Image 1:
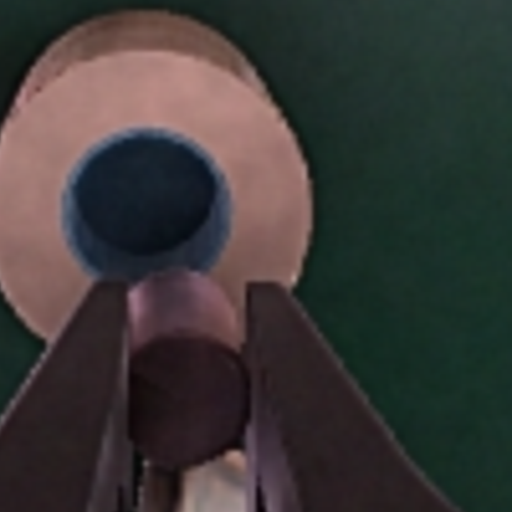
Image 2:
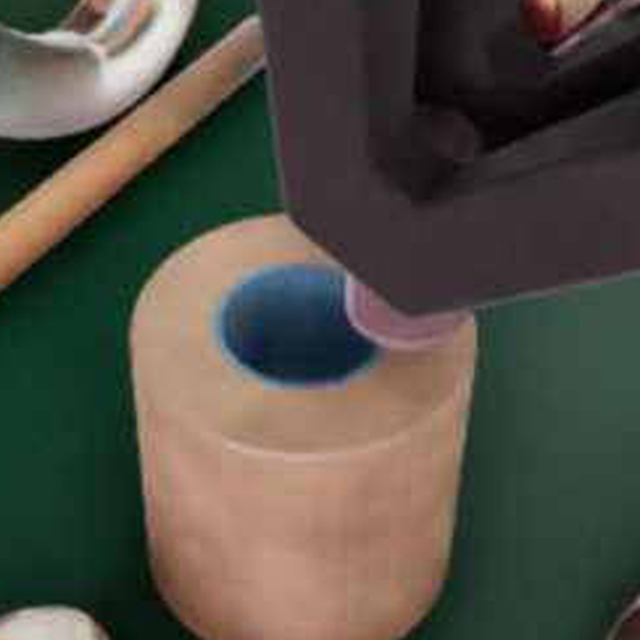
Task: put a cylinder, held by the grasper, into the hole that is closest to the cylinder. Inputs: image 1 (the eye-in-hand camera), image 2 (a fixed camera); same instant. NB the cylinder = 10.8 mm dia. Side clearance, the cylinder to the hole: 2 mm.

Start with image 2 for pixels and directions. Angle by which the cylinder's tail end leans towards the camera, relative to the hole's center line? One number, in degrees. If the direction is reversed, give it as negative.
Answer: -1
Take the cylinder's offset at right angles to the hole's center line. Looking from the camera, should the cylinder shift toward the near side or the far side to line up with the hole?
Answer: Far side
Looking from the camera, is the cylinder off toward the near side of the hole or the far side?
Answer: Near side
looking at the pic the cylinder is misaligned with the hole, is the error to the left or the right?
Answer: to the right
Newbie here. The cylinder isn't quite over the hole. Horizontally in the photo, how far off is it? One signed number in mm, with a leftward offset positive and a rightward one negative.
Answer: -9.3 mm
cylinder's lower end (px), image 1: [176, 324]
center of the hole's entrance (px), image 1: [146, 212]
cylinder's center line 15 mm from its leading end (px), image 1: [183, 384]
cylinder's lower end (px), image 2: [407, 312]
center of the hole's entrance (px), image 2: [302, 323]
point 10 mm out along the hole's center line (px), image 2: [303, 241]
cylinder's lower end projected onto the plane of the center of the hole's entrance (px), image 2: [404, 348]
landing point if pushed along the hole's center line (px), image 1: [174, 308]
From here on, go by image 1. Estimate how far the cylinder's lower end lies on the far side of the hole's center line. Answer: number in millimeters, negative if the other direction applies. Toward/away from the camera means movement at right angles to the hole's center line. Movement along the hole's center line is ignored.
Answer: +9.4
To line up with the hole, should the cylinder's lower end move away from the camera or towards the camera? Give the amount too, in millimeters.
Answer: towards, 9.4 mm
